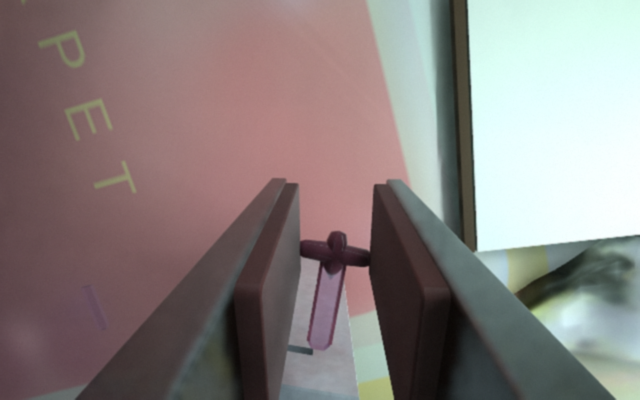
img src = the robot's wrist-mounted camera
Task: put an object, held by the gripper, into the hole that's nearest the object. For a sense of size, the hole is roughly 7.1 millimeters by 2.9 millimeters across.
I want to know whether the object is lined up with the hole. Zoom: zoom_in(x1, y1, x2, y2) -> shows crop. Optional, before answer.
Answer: zoom_in(180, 180, 400, 400)
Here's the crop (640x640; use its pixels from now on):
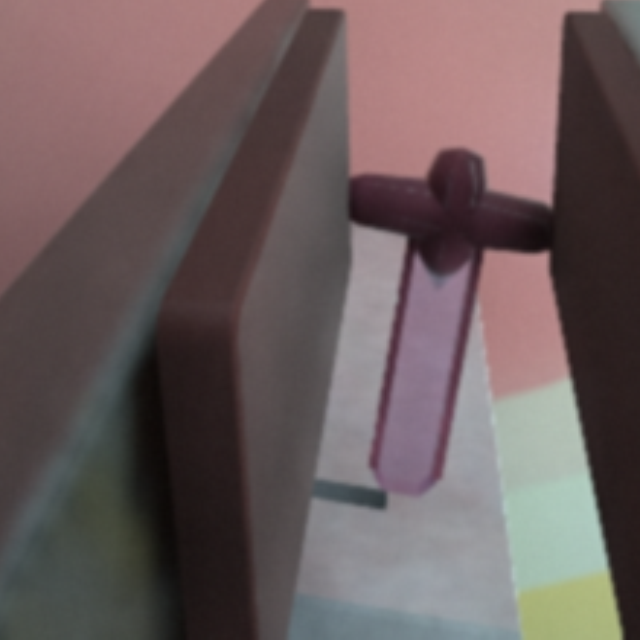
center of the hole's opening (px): (349, 494)
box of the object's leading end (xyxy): [369, 475, 432, 499]
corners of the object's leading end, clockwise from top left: (370, 475), (432, 485), (432, 499), (369, 489)
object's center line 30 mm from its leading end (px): (460, 162)
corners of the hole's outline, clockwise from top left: (313, 478), (387, 490), (386, 510), (310, 497)
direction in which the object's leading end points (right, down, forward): [-0.16, 0.97, 0.16]
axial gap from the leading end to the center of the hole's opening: 4 mm
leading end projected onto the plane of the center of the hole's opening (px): (392, 532)
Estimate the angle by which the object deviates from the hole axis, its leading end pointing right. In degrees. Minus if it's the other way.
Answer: 1
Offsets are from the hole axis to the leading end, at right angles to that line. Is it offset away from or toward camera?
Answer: Toward
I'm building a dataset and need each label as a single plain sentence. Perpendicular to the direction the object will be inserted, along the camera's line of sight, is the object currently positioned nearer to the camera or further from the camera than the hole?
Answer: It is positioned nearer to the camera.
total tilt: 1°
